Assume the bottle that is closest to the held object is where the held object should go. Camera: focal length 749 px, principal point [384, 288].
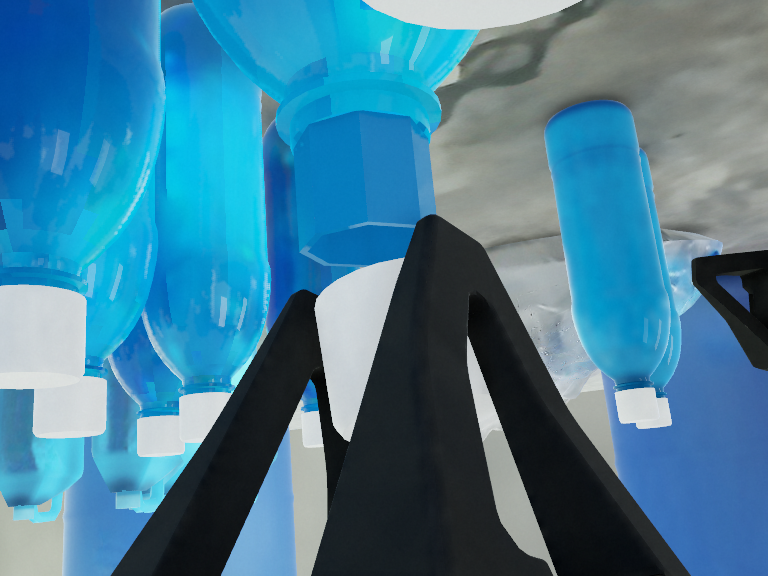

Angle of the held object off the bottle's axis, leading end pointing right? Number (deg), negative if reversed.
-6
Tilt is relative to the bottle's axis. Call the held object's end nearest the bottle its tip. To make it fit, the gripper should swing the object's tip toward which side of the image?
Right
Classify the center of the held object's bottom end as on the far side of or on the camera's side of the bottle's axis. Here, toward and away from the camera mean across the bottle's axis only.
Far side
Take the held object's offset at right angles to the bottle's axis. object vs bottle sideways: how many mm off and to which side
4 mm, right
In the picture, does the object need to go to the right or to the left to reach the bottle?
It needs to go to the left.
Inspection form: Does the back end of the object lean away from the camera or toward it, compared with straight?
The back end leans 8° toward the camera.
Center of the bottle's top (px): [369, 246]
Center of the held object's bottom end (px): [396, 295]
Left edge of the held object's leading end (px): [315, 310]
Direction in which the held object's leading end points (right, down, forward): [-0.18, -0.90, 0.41]
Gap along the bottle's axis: 8 mm
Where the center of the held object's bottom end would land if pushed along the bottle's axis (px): [392, 253]
